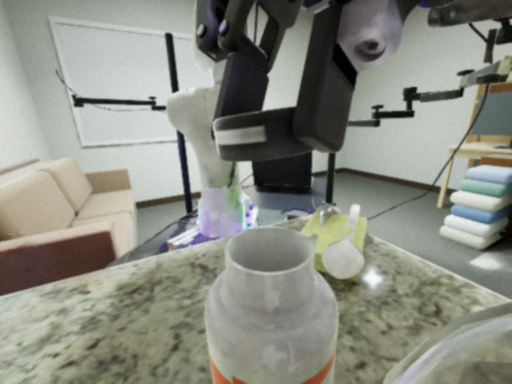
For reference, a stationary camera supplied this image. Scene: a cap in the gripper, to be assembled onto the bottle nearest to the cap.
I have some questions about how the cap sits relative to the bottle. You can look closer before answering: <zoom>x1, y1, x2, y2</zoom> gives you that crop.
<zoom>170, 130, 410, 370</zoom>
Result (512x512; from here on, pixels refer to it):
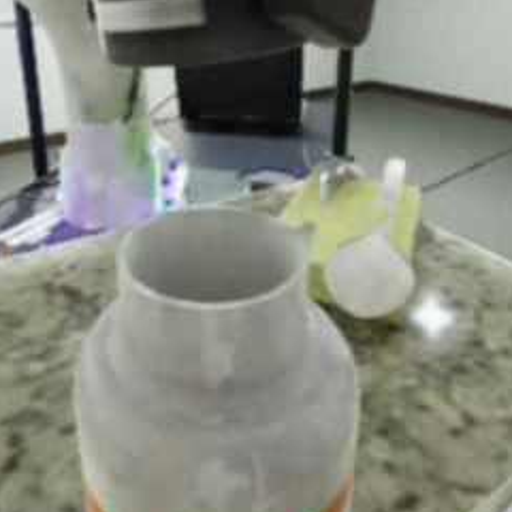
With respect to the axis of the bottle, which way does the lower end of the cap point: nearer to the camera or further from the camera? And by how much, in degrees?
further, 1°
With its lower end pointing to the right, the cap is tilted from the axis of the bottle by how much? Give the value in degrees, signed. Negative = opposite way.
6
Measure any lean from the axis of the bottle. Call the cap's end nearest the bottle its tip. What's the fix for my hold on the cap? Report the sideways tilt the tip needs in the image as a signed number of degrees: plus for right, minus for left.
-6°
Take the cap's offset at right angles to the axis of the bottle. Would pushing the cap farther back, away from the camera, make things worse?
Yes
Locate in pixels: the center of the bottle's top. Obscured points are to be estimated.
[210, 247]
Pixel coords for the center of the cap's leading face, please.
[212, 43]
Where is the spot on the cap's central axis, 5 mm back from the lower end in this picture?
[209, 16]
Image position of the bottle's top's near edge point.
[211, 309]
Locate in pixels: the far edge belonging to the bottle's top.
[210, 204]
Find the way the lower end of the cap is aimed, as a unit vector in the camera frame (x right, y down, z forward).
[0.14, 0.94, 0.31]
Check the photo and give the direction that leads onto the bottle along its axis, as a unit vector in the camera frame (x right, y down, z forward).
[0.04, 0.95, 0.30]
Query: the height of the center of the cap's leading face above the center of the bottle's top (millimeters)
31 mm
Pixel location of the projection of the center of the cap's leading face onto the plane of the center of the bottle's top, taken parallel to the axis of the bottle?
[215, 197]
